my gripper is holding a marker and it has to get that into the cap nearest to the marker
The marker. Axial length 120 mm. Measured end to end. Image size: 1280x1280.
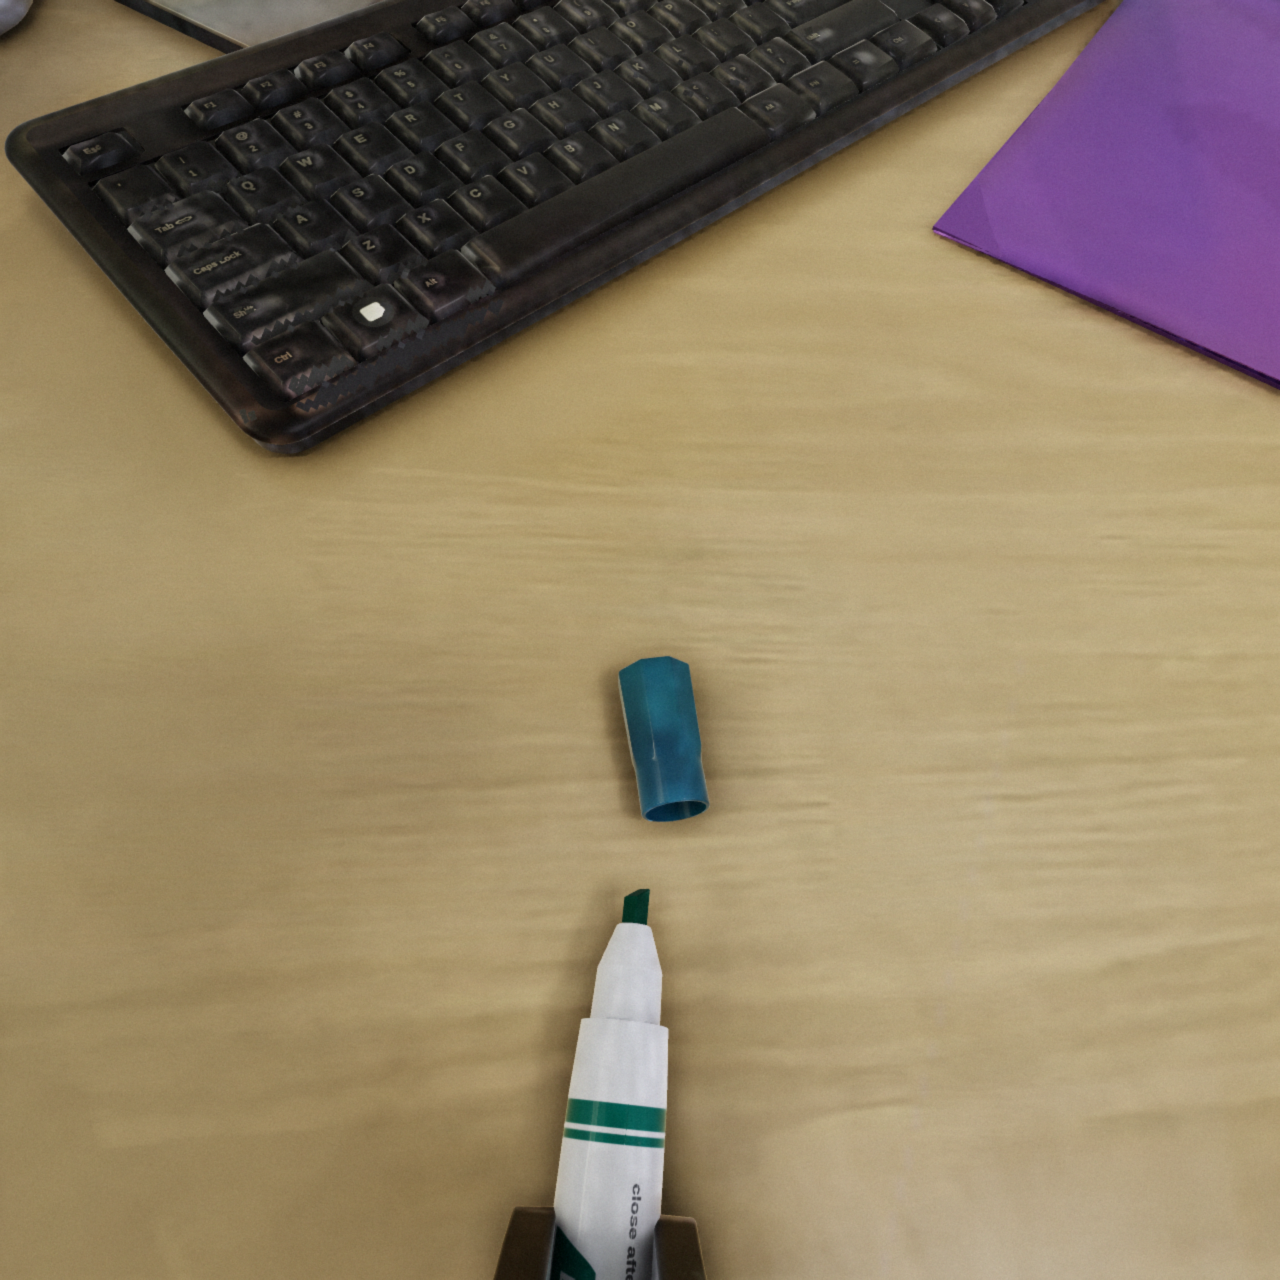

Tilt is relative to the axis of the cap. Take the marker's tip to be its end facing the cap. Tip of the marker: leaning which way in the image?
Right
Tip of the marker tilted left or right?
Right
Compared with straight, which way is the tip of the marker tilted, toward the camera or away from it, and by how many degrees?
Away from the camera, 2°
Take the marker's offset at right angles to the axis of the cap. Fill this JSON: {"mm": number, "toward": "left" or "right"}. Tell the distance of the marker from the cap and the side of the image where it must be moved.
{"mm": 9.4, "toward": "right"}
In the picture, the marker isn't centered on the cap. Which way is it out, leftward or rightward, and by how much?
Leftward, 9.4 mm
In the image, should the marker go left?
No
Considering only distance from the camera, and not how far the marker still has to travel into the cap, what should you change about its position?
Move it farther from the camera
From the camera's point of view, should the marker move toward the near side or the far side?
Toward the far side.
